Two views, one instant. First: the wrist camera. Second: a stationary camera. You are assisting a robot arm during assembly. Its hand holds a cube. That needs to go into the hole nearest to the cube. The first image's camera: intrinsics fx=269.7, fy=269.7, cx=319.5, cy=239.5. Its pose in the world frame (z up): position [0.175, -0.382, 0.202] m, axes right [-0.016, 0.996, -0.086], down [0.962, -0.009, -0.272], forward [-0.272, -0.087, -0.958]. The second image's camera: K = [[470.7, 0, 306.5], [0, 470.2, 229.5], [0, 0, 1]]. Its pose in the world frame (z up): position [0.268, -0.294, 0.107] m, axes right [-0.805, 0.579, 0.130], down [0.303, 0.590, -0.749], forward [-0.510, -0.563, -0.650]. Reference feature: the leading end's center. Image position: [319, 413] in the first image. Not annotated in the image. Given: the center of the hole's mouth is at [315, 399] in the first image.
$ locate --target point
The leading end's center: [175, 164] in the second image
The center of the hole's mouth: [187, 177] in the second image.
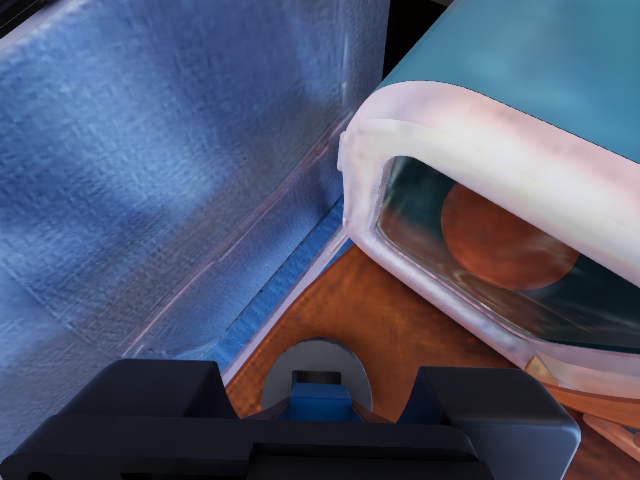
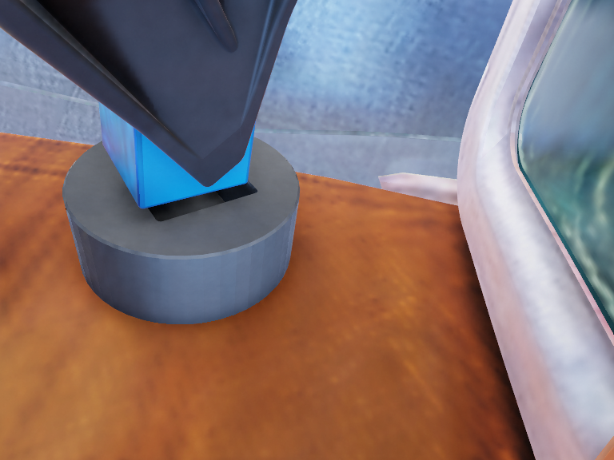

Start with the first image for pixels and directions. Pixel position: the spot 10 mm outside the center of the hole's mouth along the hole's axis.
[313, 404]
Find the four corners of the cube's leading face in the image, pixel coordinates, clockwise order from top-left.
[295, 382], [346, 384], [345, 446], [291, 443]
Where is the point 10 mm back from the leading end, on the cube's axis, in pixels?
[319, 419]
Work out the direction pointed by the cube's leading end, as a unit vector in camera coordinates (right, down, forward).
[0.01, 0.29, 0.96]
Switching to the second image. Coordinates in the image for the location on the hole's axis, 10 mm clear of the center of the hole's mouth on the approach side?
[186, 147]
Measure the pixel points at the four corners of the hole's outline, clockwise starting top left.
[116, 163], [211, 142], [259, 191], [157, 222]
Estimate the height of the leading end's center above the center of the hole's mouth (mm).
8 mm
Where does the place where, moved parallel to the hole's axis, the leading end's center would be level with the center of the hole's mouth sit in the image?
[176, 187]
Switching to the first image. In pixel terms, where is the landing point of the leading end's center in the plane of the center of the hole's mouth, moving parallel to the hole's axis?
[320, 408]
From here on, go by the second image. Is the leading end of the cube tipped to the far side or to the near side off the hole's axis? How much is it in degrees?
Far side, 3.7°
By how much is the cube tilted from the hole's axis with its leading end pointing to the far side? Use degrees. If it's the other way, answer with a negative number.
+3.7
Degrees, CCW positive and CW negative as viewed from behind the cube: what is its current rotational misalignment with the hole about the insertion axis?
-1.7°
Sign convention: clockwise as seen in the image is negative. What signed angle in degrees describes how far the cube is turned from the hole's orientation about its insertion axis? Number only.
-1.7
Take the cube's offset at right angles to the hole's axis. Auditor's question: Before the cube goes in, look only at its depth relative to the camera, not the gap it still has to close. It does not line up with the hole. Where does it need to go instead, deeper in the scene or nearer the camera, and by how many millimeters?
Deeper in the scene, 5 mm
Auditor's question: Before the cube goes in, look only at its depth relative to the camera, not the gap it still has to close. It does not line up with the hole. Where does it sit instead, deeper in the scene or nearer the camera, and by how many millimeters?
Nearer the camera, 5 mm
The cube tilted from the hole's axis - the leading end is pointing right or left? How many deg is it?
Left, 2.8°
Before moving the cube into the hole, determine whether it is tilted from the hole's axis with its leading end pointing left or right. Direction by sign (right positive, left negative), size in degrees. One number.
-2.8
